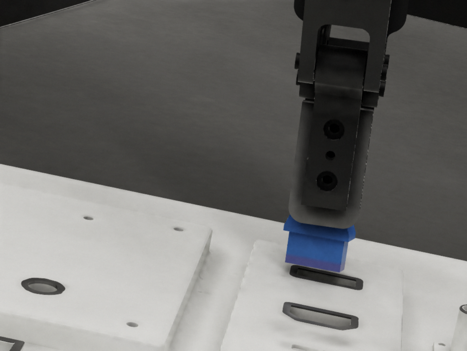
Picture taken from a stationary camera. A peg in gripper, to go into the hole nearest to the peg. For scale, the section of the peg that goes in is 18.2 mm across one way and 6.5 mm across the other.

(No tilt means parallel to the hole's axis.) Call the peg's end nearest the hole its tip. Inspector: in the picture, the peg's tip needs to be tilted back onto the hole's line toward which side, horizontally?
Left
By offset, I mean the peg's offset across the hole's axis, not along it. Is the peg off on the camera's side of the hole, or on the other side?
the camera's side
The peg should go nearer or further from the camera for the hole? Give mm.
Further, 2.9 mm.
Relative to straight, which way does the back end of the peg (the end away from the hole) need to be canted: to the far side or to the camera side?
Camera side
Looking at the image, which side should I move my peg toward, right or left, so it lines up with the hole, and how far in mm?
Right, 4.5 mm
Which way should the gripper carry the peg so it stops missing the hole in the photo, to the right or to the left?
It should carry it to the right.
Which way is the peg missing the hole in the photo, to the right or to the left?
It's missing it to the left.
